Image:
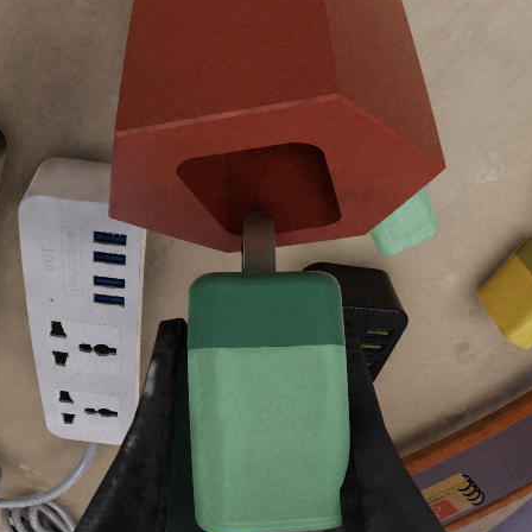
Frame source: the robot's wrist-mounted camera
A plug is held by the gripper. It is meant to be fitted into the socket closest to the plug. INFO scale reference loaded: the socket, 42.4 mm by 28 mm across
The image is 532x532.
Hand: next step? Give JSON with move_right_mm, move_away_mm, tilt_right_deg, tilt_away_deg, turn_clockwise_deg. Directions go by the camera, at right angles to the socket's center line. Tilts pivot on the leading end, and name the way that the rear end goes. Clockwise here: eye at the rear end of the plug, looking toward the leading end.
{"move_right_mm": 2.7, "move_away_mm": -6.5, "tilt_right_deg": 1, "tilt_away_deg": -1, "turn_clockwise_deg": -18}
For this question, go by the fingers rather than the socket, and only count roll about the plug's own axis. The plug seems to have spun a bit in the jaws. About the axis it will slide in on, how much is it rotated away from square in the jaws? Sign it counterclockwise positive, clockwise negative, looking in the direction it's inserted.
-7°
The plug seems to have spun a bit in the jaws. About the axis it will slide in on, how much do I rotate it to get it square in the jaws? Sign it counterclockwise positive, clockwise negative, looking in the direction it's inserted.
7°
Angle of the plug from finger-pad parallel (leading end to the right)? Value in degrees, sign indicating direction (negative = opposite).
0
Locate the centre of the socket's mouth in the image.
(267, 198)
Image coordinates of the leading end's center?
(256, 222)
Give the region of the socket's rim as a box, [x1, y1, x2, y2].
[165, 137, 344, 238]
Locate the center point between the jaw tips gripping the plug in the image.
(260, 355)
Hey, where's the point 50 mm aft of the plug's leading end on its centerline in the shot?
(265, 458)
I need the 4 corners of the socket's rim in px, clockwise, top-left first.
(165, 162), (319, 137), (344, 223), (232, 238)
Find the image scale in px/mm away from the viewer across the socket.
2.0
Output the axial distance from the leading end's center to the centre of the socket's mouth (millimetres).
2.9 mm
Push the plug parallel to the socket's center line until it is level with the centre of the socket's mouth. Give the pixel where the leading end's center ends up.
(255, 210)
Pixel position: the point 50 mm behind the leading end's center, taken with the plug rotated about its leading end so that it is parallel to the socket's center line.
(269, 458)
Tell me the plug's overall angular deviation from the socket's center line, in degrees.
1 degree
